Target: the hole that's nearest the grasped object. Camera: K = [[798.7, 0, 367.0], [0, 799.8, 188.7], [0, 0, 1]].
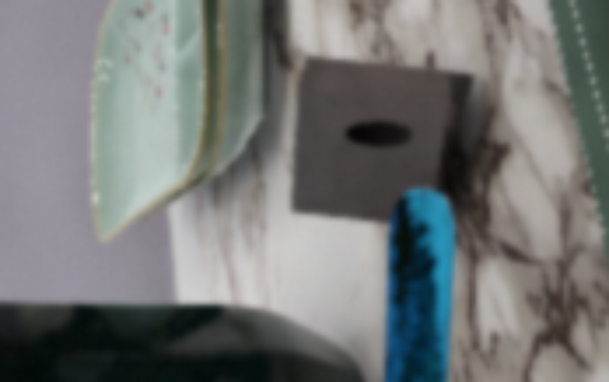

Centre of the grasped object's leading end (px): (423, 190)
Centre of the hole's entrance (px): (379, 134)
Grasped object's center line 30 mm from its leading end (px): (422, 310)
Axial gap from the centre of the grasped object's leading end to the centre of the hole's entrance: 0.0241 m
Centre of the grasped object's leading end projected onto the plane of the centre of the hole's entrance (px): (423, 132)
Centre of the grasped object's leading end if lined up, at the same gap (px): (372, 192)
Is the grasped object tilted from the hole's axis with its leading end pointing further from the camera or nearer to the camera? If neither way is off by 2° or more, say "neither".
Nearer
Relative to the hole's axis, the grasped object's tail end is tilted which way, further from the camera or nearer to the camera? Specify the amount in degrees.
Further, 9°
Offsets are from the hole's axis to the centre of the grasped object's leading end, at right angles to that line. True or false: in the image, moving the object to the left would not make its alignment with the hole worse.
True
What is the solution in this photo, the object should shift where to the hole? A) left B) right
A
